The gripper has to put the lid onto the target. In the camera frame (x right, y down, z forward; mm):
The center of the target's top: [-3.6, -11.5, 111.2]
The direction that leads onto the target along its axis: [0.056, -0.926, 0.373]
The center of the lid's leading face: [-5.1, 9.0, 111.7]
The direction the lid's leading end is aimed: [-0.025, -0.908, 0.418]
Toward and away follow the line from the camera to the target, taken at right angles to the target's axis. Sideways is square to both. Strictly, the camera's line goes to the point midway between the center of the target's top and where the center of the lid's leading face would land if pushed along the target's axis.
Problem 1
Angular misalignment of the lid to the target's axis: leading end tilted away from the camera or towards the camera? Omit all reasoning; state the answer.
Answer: away
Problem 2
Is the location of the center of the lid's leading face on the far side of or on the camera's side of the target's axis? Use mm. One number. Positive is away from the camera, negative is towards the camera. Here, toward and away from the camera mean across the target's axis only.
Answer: 8
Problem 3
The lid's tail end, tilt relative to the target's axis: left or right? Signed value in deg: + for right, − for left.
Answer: 4
